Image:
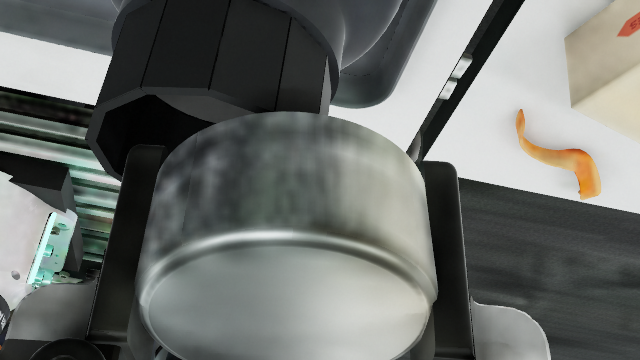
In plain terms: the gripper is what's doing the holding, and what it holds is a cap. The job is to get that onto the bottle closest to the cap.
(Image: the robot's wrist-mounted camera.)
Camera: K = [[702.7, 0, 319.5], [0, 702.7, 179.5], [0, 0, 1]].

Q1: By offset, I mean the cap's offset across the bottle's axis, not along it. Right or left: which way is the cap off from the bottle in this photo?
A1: It's off to the right.
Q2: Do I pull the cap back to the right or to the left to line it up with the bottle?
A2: left
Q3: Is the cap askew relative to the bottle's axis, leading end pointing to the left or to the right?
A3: left
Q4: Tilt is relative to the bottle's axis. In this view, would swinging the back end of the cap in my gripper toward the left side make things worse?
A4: No
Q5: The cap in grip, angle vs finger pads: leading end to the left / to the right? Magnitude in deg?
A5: 2° left
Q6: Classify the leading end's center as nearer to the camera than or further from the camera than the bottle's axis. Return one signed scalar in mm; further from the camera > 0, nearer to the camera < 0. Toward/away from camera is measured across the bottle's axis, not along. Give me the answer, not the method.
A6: 0.3
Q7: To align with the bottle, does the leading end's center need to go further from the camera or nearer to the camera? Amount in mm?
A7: 0.3 mm nearer
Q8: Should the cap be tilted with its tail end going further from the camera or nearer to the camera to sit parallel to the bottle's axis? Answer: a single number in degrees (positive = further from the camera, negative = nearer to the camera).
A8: 9
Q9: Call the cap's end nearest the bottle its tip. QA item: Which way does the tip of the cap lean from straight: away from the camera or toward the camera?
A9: The tip leans 9° away from the camera.
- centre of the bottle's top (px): [203, 161]
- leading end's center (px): [290, 207]
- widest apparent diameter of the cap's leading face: 272 px
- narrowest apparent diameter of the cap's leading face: 168 px
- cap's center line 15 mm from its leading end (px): [288, 276]
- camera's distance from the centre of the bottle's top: 13.3 cm
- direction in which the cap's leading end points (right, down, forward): [0.00, -0.76, 0.64]
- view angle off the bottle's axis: 59°
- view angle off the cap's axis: 52°
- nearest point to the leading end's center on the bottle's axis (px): [197, 188]
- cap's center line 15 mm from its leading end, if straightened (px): [280, 281]
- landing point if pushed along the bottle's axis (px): [295, 179]
